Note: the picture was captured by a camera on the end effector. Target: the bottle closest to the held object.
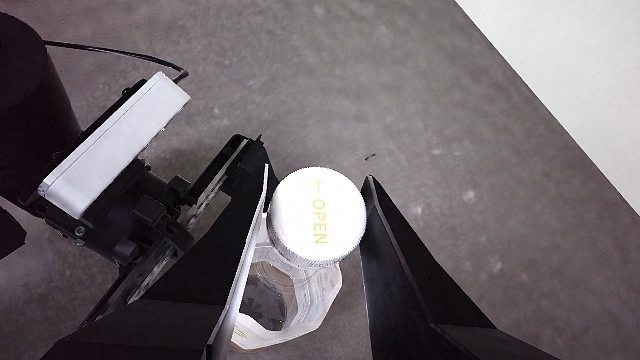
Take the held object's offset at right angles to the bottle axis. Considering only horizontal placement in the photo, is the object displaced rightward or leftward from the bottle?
It's displaced leftward.
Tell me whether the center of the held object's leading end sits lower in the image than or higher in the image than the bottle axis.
Lower
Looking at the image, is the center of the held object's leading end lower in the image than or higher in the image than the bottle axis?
Lower
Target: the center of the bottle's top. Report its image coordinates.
[296, 247]
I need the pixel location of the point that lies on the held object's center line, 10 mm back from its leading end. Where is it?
[317, 216]
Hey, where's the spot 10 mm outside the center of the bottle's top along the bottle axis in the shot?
[301, 240]
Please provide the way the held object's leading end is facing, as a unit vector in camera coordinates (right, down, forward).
[-0.20, 0.39, 0.90]
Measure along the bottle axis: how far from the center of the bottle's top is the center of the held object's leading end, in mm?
29.3 mm
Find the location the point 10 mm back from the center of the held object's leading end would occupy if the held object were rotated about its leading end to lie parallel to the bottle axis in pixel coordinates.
[318, 215]
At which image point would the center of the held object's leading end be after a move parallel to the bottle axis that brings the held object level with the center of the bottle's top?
[294, 249]
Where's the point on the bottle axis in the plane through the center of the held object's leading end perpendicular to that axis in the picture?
[313, 223]
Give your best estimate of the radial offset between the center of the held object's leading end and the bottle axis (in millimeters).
1.0
